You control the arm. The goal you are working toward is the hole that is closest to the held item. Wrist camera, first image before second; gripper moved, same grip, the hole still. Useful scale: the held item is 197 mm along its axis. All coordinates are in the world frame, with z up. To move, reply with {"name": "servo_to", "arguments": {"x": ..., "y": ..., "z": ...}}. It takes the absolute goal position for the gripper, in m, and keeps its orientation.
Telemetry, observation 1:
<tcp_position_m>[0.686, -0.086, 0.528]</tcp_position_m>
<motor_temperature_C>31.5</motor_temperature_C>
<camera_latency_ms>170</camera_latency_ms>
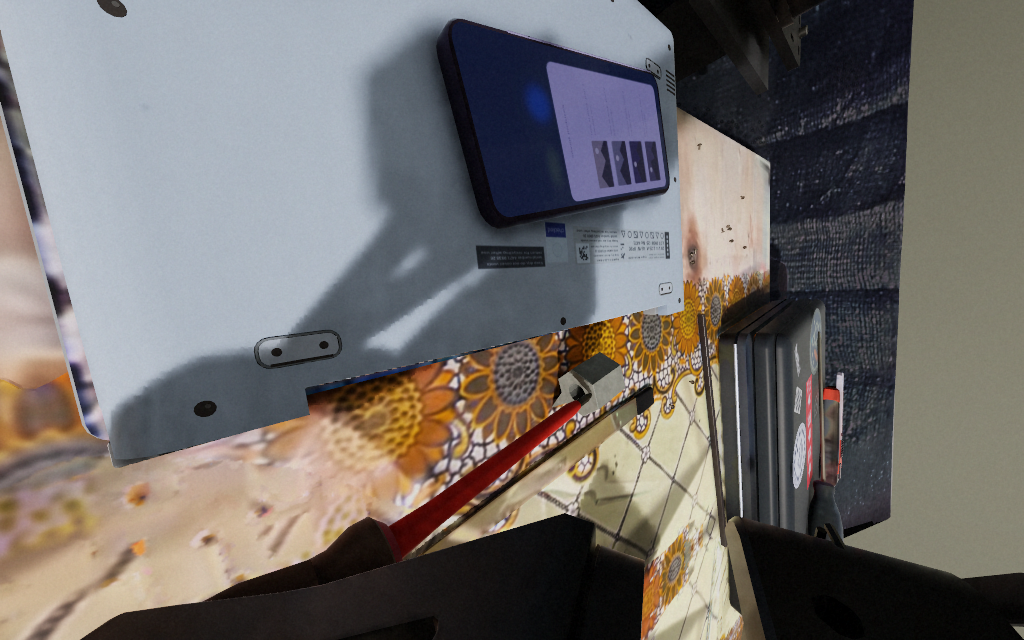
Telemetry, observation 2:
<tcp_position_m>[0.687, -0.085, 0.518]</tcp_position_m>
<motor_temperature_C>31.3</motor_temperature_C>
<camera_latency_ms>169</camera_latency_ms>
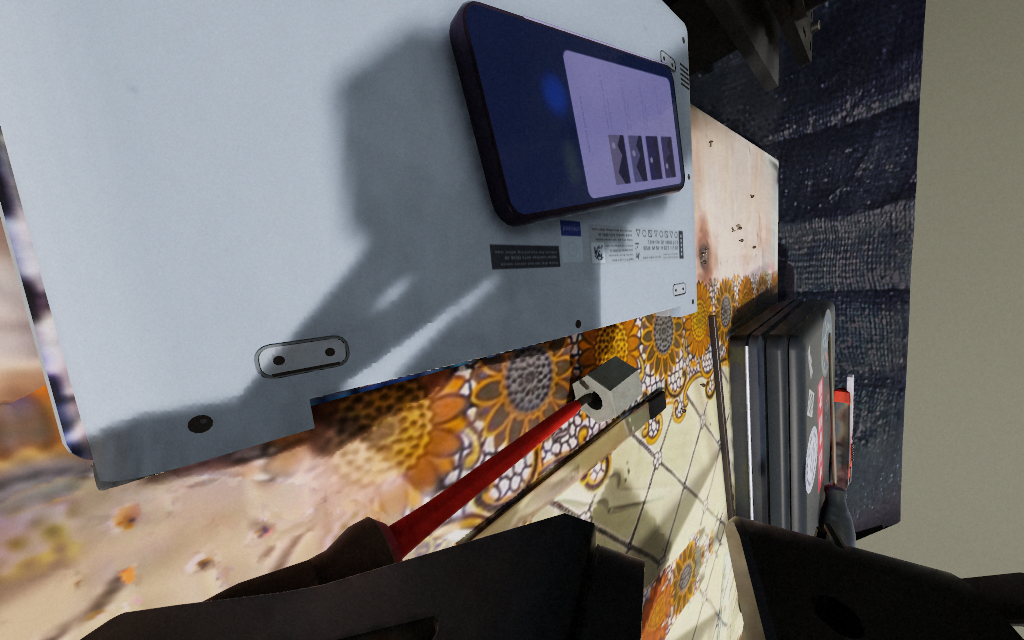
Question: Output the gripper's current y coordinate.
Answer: -0.085 m
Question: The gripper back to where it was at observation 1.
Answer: {"name": "servo_to", "arguments": {"x": 0.686, "y": -0.086, "z": 0.528}}
